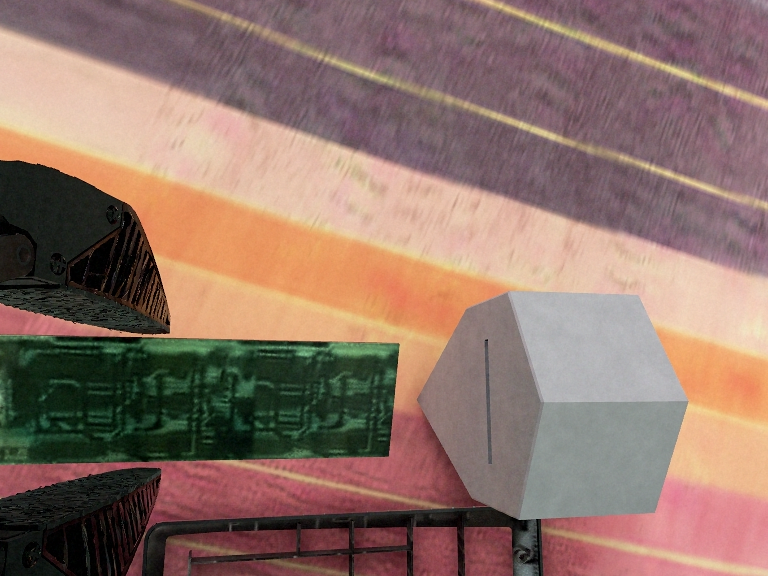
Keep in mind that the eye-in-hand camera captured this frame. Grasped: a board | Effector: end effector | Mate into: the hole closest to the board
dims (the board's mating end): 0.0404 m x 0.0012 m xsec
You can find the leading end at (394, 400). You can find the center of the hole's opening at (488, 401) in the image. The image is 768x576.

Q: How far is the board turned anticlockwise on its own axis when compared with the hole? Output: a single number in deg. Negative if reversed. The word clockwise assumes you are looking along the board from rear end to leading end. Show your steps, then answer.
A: Across its leading end, its midline runs from (388, 456) to (399, 343)
Matched to the hole, that would run from (394, 462) to (393, 340)
So it's rolled about 22° clockwise
Answer: -22

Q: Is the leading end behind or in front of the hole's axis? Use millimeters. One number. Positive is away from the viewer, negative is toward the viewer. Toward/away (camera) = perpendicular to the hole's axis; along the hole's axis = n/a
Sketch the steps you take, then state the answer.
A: Leading end at (394, 400), hole at (488, 401)
Gap along the axis ≈ 32.6 mm
Pushed straight in, it lands at (485, 400)
Its miss has a component of 2.7 px away from the viewer
Scale that way ≈ 1.07 px/mm
Offset = 2.7 / 1.07 = 2.5 mm
Answer: 2.5

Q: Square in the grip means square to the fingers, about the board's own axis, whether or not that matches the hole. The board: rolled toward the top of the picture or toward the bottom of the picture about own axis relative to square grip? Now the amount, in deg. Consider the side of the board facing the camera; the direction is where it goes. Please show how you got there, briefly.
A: Across its leading end, its midline runs from (388, 456) to (399, 343)
Square in the fingers, that would run from (394, 462) to (394, 340)
So it's rolled about 21° toward the bottom of the picture
Answer: 21 degrees down

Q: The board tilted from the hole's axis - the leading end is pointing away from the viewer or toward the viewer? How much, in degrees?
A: 1 degree away

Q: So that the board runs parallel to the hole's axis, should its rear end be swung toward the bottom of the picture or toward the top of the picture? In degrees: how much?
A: 0 degrees

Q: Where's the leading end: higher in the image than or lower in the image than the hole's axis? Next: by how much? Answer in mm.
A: 0.4 mm higher
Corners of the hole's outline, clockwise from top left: (484, 339), (487, 339), (492, 465), (488, 464)
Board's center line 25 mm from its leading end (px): (320, 400)
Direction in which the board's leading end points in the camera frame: [0.97, 0.04, 0.23]
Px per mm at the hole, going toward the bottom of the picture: 3.0
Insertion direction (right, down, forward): [0.98, 0.03, 0.21]
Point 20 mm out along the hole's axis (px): (432, 401)
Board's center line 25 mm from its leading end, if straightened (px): (319, 401)
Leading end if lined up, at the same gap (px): (395, 401)
